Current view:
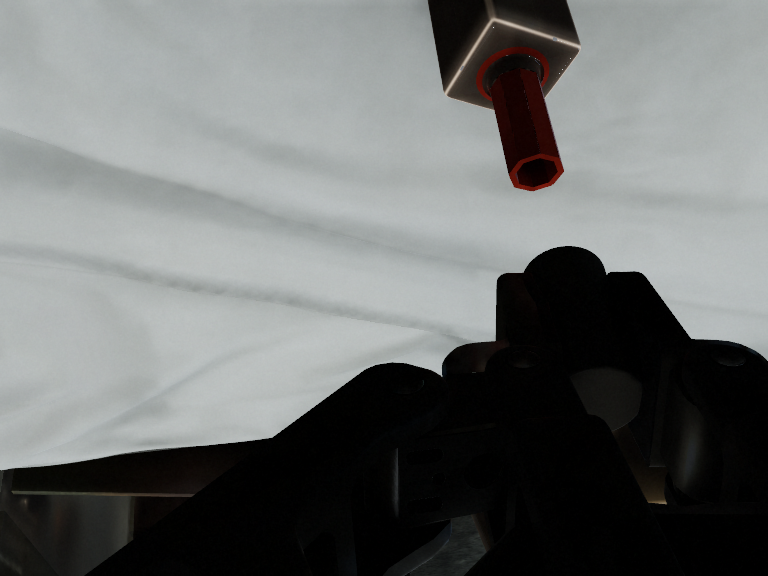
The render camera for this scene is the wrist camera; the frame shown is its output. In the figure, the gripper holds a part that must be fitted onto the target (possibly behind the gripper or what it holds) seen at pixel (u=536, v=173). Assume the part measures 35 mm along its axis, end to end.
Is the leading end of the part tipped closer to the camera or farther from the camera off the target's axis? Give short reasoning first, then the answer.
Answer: If it were straight, the part would be seen about 57° from end-on
It's seen about 39° from end-on
Its tail end leans 57 - 39 = 18° closer to the camera, so its leading end points farther from the camera
=> farther

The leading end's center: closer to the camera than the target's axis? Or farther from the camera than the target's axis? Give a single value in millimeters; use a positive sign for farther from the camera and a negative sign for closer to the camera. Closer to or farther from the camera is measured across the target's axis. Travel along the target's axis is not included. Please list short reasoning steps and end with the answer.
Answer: Leading end at (563, 279), target at (536, 173)
Gap along the axis ≈ 32.5 mm
Pushed straight on, it lands at (534, 161)
Its miss has a component of 12.2 px closer to the camera
Scale that way ≈ 2.88 px/mm
Offset = 12.2 / 2.88 = 4.2 mm
=> -4.2

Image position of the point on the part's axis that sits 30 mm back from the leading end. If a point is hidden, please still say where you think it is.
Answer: (589, 383)

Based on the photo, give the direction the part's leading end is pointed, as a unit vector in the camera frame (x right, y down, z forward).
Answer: [0.01, -0.62, 0.79]

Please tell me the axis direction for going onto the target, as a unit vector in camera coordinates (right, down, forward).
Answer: [-0.08, -0.82, 0.56]
